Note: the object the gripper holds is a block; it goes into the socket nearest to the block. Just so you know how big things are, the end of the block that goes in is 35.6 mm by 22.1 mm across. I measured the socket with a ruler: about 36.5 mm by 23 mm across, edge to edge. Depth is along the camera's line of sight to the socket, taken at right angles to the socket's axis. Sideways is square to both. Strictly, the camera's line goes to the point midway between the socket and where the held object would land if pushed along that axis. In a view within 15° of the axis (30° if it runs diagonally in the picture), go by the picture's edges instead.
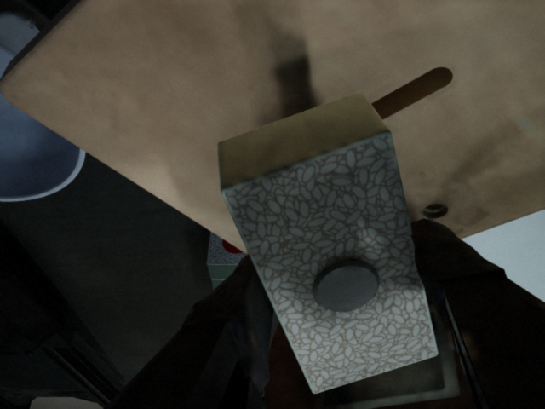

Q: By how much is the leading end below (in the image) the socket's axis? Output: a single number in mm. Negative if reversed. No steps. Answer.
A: 0
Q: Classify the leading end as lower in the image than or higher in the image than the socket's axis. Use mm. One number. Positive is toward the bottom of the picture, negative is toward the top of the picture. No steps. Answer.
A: 0
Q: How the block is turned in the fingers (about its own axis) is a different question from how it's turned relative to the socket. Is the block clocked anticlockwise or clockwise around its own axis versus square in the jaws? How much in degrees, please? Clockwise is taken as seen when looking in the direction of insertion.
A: Anticlockwise, 13 degrees
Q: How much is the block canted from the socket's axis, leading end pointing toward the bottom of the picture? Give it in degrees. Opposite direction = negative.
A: 19
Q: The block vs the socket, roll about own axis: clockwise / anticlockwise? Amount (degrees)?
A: Anticlockwise, 17 degrees
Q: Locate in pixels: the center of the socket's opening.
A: (378, 359)
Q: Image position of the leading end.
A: (365, 345)
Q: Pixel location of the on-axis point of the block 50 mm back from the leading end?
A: (319, 209)
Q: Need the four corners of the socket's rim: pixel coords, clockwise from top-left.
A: (323, 334), (433, 311), (445, 388), (324, 406)
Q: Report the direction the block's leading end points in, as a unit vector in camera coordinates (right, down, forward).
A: [0.31, 0.78, 0.55]
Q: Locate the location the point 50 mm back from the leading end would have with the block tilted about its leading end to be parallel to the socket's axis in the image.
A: (274, 262)
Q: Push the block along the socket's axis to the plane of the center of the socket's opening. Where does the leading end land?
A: (379, 358)
